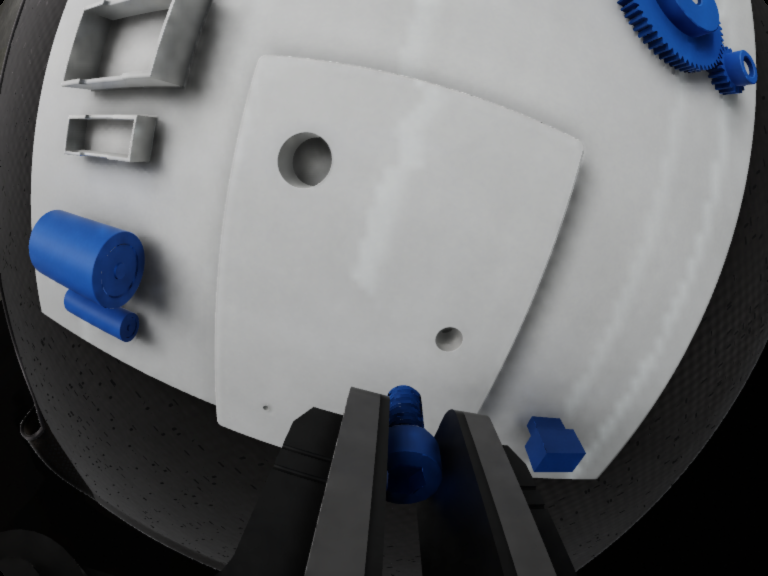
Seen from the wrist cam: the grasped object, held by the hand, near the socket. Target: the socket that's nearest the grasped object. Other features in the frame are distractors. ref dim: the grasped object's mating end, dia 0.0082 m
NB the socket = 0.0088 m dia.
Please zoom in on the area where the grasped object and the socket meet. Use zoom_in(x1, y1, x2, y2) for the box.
zoom_in(260, 250, 550, 540)
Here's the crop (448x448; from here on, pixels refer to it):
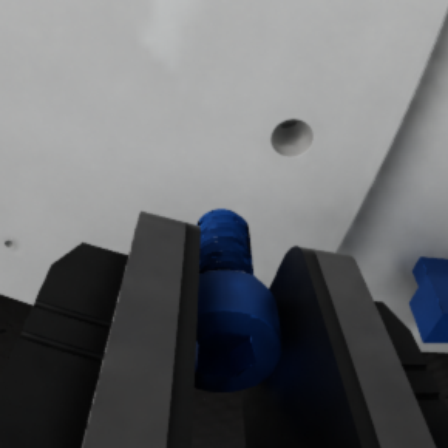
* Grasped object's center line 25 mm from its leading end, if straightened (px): [218, 360]
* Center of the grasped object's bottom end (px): [222, 231]
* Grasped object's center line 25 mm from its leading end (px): [222, 336]
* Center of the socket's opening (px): [292, 138]
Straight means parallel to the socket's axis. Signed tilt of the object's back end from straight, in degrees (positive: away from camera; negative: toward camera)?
-9°
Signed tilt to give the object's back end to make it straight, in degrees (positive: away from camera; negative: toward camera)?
+9°
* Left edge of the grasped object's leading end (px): [195, 233]
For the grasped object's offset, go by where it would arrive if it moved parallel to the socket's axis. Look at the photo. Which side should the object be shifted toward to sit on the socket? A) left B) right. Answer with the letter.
B
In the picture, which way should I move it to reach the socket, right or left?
right
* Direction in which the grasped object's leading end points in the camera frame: [0.05, -0.17, 0.98]
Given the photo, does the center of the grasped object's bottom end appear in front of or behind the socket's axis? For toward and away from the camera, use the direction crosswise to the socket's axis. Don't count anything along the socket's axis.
In front
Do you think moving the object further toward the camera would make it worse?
Yes
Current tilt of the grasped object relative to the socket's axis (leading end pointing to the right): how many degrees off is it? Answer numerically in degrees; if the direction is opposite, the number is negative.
-2
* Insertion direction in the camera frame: [0.07, -0.34, 0.94]
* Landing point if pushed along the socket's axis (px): [224, 130]
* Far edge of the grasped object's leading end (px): [225, 253]
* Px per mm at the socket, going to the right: 4.6
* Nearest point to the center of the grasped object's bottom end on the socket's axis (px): [314, 239]
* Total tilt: 10°
